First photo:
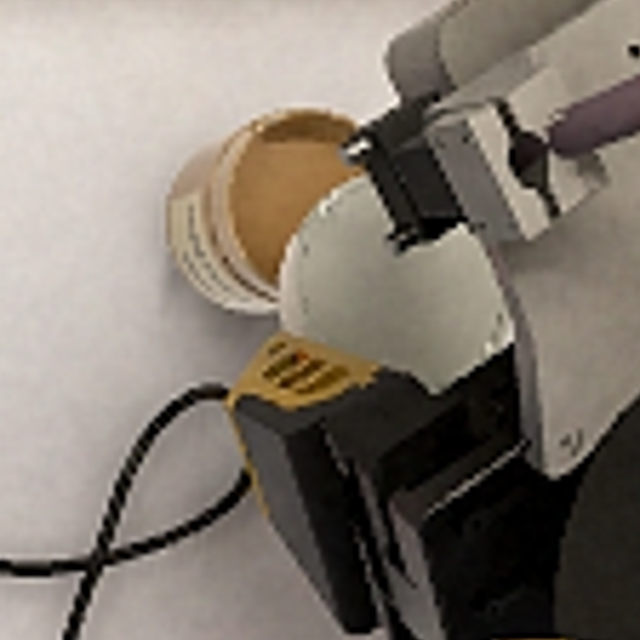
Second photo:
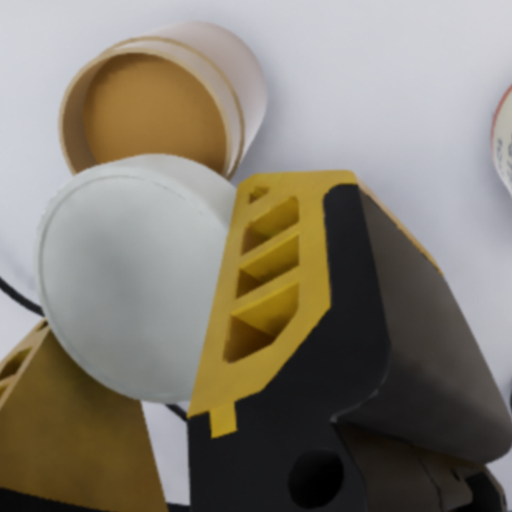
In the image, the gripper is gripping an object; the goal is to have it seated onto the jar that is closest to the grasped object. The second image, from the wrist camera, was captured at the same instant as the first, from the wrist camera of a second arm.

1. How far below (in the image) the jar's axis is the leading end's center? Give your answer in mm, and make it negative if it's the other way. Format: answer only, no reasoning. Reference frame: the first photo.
26.2
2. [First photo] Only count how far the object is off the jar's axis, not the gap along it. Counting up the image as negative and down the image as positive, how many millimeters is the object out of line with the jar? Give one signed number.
+26.2 mm
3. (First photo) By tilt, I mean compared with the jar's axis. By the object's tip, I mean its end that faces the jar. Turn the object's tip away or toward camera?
toward
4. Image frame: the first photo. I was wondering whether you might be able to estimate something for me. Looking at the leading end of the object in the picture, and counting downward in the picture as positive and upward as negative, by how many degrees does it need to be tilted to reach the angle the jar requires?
-14°
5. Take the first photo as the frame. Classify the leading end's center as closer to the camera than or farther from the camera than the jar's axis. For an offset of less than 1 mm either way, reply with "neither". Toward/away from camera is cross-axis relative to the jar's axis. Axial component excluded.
farther
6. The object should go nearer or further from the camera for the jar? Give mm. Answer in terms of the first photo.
Nearer, 5.2 mm.
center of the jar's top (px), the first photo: (314, 203)
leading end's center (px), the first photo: (387, 300)
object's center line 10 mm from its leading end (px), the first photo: (399, 289)
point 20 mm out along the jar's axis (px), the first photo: (343, 195)
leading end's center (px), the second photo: (163, 270)
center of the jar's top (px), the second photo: (140, 139)
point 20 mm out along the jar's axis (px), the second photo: (108, 167)
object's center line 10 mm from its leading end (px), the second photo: (142, 285)
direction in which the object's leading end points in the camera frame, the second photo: [0.46, -0.15, 0.88]
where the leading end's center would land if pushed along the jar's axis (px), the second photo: (191, 225)
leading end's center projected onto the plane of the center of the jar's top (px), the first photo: (351, 303)
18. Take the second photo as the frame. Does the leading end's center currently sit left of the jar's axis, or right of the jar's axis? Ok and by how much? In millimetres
14.3 mm right
